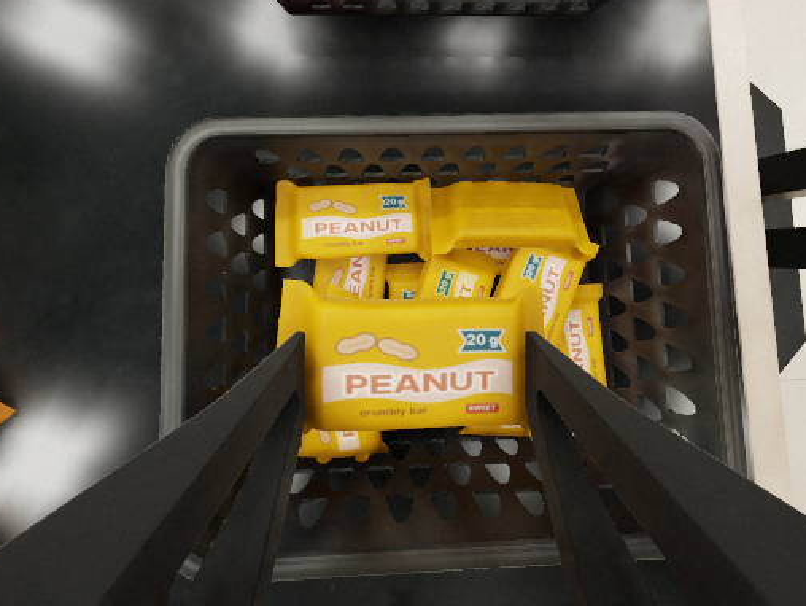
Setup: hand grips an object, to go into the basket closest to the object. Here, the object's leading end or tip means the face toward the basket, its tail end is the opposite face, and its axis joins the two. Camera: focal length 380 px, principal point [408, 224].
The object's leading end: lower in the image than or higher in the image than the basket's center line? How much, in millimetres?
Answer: Lower, 1.7 mm
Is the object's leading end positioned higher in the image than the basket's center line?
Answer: No
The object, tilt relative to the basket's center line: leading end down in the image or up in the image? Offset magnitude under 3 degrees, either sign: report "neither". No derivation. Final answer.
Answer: Up
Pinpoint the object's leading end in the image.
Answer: [414, 353]
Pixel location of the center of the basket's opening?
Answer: [456, 332]
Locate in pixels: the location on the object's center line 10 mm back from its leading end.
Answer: [417, 367]
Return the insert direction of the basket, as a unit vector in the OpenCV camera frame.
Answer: [-0.04, 0.08, 1.00]
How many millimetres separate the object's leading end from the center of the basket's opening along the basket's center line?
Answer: Can't tell exactly from nearly end-on: probably 14 to 29 mm. A side view would help.
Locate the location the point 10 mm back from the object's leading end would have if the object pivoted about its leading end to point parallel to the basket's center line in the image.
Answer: [416, 363]
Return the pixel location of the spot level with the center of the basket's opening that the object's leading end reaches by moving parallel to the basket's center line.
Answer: [411, 338]
